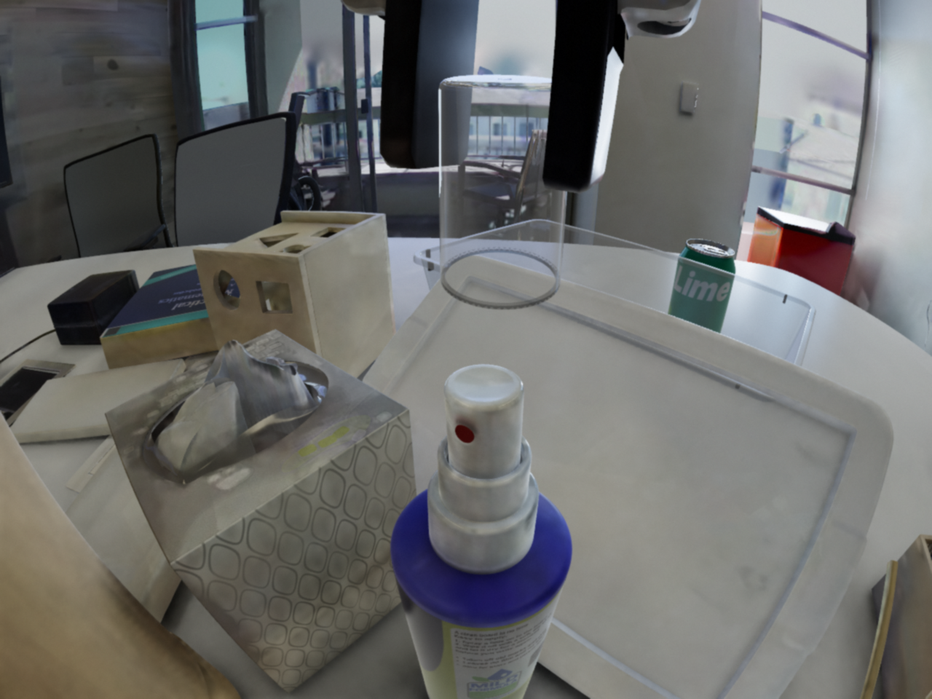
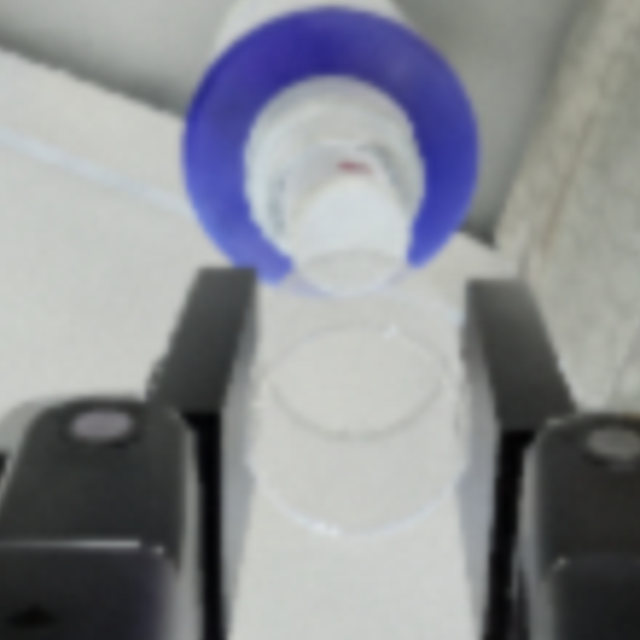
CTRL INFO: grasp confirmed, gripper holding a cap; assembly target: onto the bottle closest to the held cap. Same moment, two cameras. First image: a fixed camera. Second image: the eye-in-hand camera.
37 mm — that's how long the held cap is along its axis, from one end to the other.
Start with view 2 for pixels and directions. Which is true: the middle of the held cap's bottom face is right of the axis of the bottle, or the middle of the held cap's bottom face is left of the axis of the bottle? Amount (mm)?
left, 2 mm

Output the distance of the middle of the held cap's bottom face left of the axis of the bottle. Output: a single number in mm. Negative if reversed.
2

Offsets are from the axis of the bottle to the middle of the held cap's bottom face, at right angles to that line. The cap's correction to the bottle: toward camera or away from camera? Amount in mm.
Toward camera, 8 mm.

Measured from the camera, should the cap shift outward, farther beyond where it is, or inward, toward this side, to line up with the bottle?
Inward

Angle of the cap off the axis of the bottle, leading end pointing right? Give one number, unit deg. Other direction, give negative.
1.5

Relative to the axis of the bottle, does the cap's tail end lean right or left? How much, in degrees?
left, 1.5°

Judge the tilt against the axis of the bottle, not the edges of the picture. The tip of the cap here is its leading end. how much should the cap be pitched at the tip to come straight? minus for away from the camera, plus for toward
+7.9°

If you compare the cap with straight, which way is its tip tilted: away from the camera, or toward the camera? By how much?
Away from the camera, 7.9 degrees
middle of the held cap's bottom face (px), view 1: [500, 276]
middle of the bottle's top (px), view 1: [484, 383]
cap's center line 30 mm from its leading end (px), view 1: [504, 119]
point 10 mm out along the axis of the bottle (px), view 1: [484, 339]
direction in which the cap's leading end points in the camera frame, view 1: [0.01, 0.78, 0.62]
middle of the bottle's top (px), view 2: [349, 238]
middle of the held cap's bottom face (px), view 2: [354, 346]
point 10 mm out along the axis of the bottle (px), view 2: [353, 259]
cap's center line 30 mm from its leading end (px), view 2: [357, 412]
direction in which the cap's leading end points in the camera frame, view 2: [-0.07, -0.22, 0.97]
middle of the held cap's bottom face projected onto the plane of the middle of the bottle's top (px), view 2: [346, 295]
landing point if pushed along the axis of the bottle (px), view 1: [497, 364]

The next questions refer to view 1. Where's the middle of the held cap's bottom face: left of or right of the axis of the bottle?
right
